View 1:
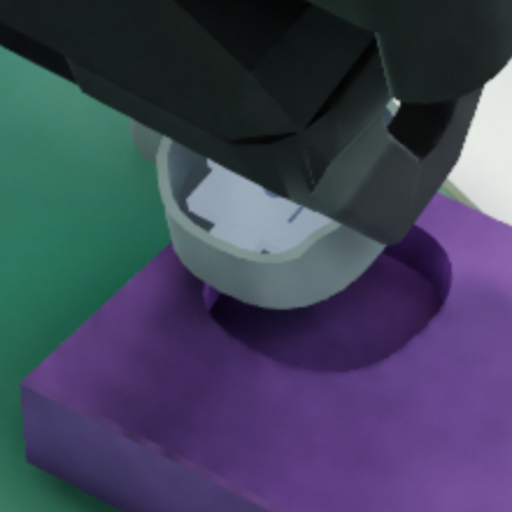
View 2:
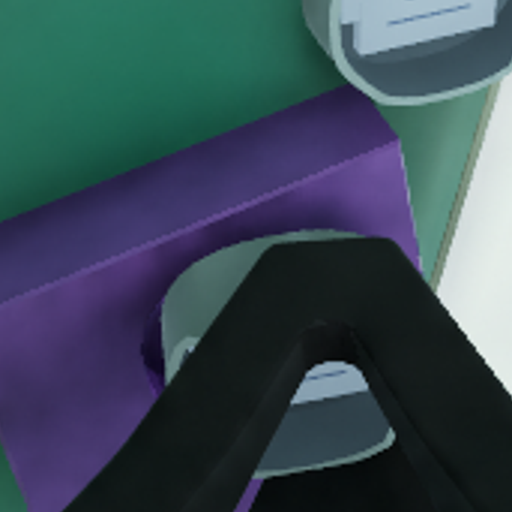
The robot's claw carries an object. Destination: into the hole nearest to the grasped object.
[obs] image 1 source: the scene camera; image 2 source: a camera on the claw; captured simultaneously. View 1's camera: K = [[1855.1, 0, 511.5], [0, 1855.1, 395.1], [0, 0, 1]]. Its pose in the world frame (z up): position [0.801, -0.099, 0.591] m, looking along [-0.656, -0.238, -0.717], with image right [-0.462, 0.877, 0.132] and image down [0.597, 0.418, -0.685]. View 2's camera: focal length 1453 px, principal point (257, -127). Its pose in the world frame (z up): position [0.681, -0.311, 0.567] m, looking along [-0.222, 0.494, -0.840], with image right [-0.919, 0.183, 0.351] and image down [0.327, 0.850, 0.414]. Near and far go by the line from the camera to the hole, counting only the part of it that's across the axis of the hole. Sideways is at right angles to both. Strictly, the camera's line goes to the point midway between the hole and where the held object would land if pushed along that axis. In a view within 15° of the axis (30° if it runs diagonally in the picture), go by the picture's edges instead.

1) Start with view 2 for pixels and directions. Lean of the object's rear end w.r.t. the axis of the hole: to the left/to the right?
Left

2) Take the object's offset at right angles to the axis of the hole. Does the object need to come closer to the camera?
No.

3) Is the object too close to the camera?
Yes.
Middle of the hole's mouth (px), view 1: (330, 280)
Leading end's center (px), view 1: (292, 208)
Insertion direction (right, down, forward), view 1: [-0.13, 0.68, 0.72]
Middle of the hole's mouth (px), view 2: (260, 328)
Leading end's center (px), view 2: (285, 313)
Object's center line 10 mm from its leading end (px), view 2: (298, 380)
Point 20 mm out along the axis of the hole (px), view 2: (324, 450)
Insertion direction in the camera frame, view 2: [-0.35, -0.41, 0.84]
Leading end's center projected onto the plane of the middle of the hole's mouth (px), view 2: (267, 280)
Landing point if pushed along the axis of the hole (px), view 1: (290, 246)

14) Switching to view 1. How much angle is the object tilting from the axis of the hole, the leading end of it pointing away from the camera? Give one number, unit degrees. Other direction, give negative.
11.9

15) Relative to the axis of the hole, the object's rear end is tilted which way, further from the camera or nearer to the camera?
Nearer

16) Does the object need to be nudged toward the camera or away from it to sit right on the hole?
Toward it

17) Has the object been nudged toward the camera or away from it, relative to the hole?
Away from it
